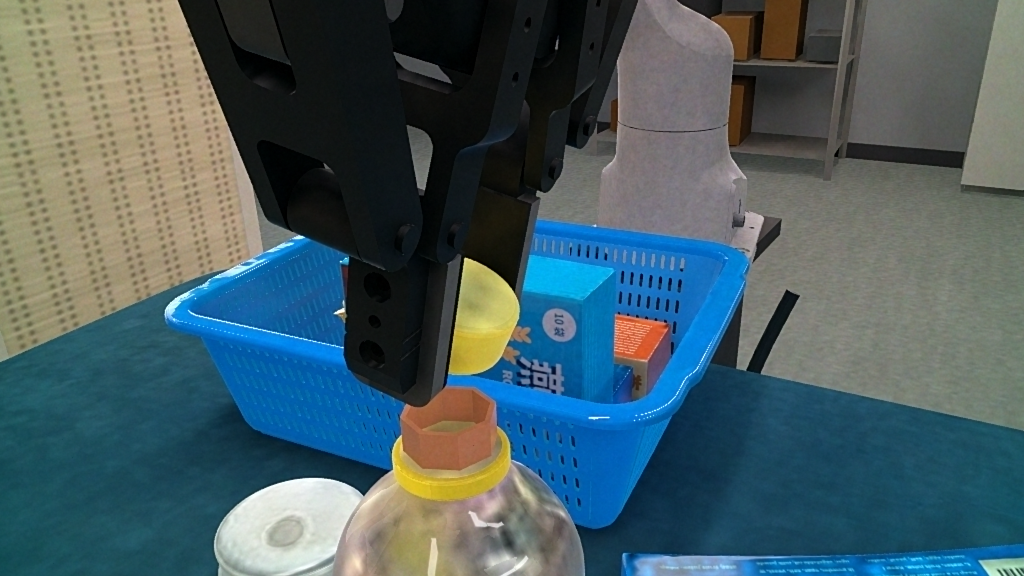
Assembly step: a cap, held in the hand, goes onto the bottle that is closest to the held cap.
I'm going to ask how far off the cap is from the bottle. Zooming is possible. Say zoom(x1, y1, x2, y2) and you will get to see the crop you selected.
zoom(310, 200, 580, 470)
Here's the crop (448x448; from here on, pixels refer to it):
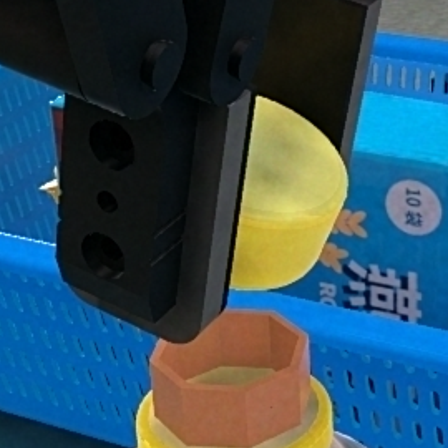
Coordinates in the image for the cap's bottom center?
(221, 222)
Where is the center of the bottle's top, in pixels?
(229, 347)
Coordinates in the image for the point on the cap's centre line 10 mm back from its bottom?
(242, 169)
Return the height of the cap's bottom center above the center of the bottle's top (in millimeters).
21.3 mm
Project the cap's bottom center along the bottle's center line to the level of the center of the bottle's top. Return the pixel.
(230, 349)
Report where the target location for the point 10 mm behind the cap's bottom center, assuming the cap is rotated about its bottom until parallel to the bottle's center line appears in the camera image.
(216, 158)
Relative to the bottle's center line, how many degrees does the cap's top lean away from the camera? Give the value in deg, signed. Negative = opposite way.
-14
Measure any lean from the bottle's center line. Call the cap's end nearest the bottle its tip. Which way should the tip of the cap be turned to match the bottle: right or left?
Right
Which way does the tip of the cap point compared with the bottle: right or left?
Left
